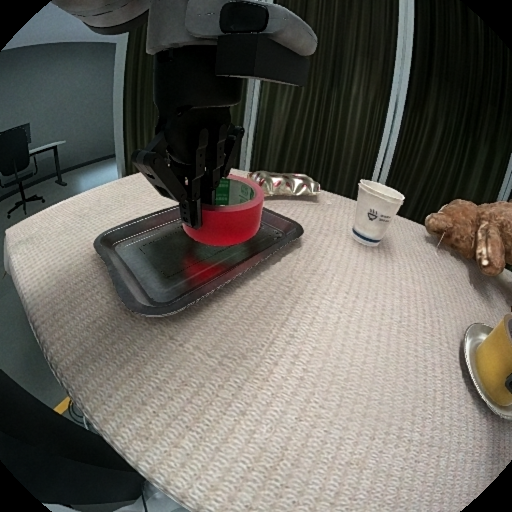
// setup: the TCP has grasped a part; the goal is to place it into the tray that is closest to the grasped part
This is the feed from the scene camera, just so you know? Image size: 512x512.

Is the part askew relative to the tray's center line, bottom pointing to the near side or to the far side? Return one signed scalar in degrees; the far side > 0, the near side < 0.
9
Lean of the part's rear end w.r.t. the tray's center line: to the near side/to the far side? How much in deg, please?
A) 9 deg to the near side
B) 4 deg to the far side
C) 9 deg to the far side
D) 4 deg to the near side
A
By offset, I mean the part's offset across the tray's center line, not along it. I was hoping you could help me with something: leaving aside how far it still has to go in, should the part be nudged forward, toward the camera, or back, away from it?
forward
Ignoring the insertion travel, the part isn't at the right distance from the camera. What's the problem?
It's too far from the camera.
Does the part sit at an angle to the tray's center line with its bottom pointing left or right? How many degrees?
0 deg
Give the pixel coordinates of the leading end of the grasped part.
(221, 220)
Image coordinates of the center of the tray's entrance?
(200, 230)
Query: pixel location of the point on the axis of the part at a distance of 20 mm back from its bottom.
(221, 207)
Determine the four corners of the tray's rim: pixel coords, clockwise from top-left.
(97, 237), (224, 194), (303, 228), (151, 315)
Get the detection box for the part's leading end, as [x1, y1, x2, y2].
[182, 200, 259, 245]
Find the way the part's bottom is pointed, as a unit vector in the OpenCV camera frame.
[-0.12, 0.72, 0.69]
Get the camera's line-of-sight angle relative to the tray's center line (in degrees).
61 deg
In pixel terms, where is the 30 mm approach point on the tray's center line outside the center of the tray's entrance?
(200, 209)
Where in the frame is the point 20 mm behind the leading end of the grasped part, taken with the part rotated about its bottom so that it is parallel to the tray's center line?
(221, 205)
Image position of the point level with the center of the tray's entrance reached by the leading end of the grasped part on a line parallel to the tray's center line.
(221, 227)
